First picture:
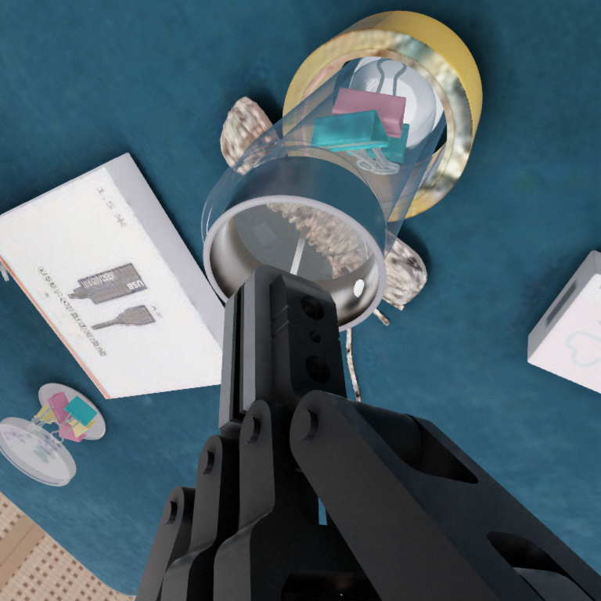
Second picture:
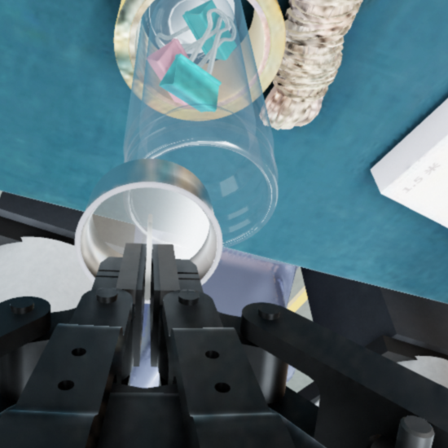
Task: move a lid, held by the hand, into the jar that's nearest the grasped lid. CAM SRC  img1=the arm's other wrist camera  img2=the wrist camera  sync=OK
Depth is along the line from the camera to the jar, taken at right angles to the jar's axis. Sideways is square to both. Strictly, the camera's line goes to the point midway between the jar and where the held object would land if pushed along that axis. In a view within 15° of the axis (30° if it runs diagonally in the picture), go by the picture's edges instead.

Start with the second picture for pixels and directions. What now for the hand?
Swing the lid's back end 13° away from the camera, pivoting on its leading end. Move the lid 19.5 mm right. Then slide it straight in.
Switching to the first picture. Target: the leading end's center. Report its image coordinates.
[305, 226]
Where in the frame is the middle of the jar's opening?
[281, 251]
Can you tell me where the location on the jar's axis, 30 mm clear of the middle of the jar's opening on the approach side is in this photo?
[244, 301]
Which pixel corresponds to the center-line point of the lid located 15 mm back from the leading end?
[297, 258]
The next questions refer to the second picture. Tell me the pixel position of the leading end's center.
[150, 214]
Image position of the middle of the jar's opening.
[200, 201]
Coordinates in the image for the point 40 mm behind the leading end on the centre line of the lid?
[147, 282]
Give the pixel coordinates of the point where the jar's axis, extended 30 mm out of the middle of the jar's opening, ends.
[203, 260]
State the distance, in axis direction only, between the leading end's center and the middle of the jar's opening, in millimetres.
8.2 mm
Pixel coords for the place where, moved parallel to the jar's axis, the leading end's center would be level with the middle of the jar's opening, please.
[151, 200]
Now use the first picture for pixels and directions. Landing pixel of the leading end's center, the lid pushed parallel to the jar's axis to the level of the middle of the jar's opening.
[314, 214]
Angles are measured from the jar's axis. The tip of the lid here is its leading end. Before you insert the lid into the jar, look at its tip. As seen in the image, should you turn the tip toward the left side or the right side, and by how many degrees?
The right side, 13 degrees
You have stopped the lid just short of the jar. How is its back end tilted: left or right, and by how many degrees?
Right, 13°
